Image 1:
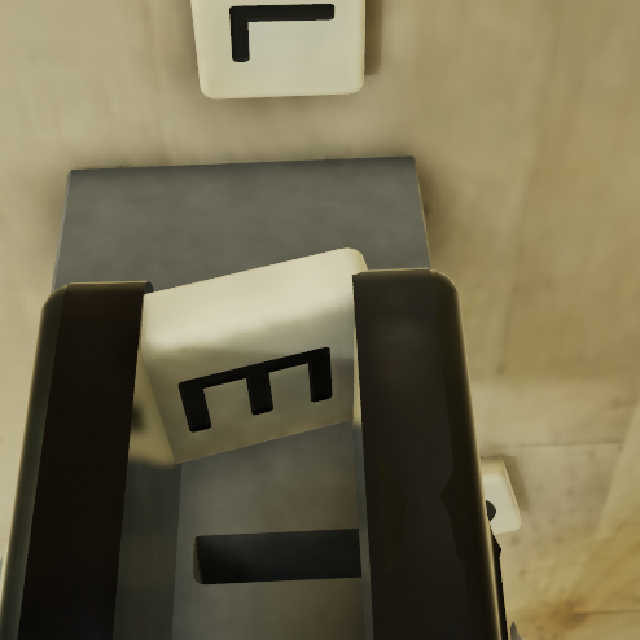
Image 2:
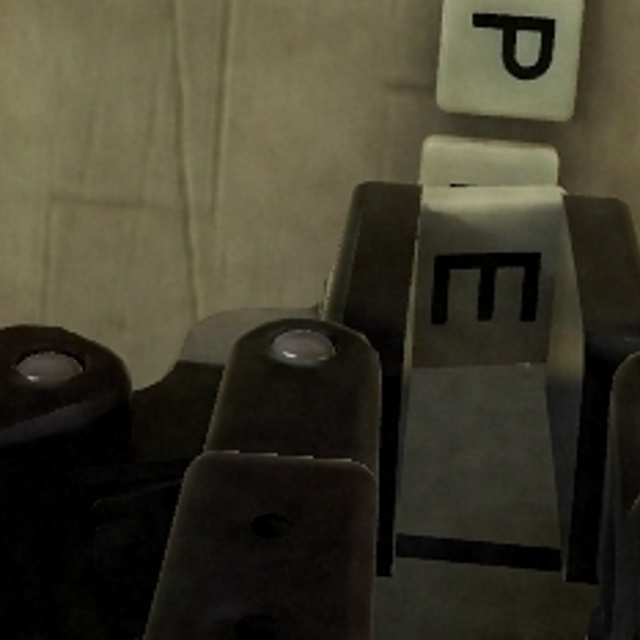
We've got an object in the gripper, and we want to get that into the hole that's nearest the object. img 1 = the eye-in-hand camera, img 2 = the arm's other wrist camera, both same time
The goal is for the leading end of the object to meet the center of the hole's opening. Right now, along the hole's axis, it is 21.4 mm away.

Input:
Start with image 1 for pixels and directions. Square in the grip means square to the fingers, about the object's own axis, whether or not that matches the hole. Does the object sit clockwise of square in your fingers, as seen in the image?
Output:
No

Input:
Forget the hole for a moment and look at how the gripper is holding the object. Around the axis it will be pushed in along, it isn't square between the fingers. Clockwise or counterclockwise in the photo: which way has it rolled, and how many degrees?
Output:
counterclockwise, 13 degrees

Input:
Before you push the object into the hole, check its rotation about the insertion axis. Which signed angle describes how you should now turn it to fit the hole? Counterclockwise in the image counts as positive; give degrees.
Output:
-12°

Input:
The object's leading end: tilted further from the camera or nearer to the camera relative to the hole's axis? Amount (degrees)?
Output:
9 deg further

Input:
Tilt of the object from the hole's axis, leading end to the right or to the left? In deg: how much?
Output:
1 deg right

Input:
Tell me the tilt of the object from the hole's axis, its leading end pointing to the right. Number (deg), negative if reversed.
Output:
1

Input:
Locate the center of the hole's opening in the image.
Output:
x=297, y=555

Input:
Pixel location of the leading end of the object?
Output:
x=256, y=422

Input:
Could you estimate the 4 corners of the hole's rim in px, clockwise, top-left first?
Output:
x=193, y=536, x=398, y=526, x=403, y=575, x=192, y=585

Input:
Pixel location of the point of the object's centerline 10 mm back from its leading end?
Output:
x=247, y=362

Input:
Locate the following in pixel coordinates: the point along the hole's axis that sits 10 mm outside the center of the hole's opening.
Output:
x=294, y=497

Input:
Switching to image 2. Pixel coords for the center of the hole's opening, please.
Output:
x=481, y=552

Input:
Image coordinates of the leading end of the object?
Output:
x=472, y=359

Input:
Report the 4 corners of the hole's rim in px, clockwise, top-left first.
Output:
x=390, y=532, x=570, y=549, x=575, y=573, x=389, y=556

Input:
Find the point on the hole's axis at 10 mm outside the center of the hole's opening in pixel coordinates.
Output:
x=489, y=464

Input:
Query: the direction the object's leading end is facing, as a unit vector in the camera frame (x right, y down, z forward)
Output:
[-0.05, 0.96, 0.29]

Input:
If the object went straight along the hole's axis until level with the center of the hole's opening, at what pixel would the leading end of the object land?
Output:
x=455, y=550

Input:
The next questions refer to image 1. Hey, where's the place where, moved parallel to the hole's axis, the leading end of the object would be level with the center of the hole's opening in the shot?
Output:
x=268, y=556

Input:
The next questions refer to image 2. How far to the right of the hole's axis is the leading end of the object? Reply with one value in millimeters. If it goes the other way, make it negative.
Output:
-2.8

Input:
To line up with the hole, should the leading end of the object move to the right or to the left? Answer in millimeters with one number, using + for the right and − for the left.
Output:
2.8
